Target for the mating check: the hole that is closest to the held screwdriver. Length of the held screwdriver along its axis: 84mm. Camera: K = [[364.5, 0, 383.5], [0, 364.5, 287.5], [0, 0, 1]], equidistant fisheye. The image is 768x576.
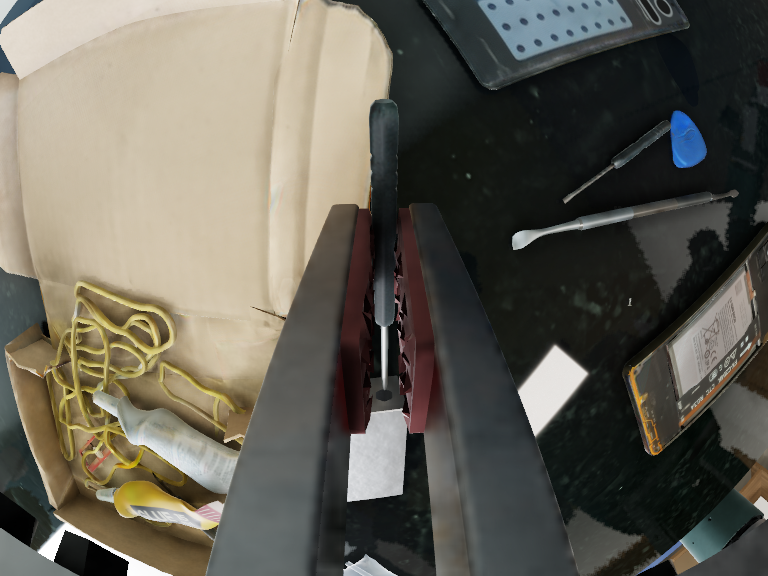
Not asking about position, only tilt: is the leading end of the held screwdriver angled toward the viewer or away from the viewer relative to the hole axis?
away

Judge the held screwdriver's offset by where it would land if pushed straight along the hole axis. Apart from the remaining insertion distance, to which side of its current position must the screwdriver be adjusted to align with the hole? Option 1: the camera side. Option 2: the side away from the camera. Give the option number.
1

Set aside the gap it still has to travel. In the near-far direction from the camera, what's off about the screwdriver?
It's too far from the camera.

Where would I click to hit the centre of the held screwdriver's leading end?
(384, 389)

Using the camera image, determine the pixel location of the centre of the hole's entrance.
(384, 395)

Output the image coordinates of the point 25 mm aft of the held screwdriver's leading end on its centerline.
(384, 339)

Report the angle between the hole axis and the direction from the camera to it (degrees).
47

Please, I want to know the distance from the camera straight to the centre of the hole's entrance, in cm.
11.4 cm

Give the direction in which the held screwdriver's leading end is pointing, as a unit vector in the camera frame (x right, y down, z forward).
[0.01, 0.72, 0.69]

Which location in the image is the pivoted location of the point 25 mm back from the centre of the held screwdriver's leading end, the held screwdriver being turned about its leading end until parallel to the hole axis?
(384, 320)

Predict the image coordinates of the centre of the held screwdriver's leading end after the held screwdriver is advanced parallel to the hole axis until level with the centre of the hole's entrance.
(384, 391)

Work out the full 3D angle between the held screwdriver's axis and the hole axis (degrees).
18
